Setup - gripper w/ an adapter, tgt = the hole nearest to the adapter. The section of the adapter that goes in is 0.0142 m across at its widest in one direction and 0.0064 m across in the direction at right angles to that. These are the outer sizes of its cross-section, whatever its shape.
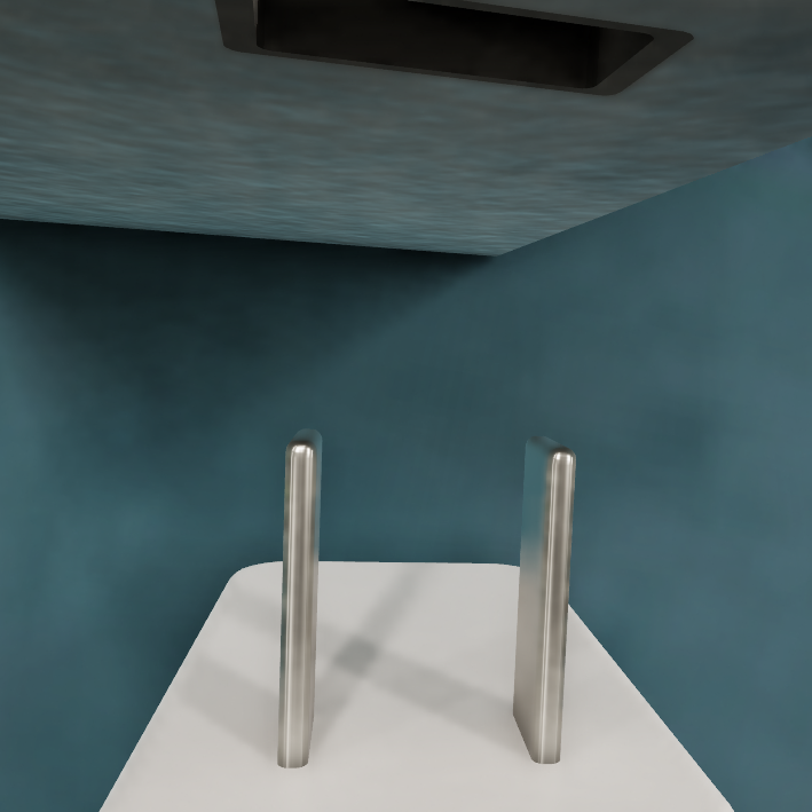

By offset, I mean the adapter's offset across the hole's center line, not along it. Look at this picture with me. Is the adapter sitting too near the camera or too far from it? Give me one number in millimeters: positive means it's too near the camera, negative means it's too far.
-9.0 mm

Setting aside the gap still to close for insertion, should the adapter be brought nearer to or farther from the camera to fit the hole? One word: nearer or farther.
nearer

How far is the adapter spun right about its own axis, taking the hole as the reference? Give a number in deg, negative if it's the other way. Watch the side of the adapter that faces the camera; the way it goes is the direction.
-6

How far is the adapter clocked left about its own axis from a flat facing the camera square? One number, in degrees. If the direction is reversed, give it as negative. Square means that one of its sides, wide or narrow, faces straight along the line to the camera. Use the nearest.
-5
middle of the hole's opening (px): (446, 42)
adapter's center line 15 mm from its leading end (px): (418, 718)
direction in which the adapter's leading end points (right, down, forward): [0.04, -1.00, -0.07]
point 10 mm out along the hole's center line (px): (434, 296)
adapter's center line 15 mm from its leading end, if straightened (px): (416, 718)
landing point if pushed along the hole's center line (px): (445, 107)
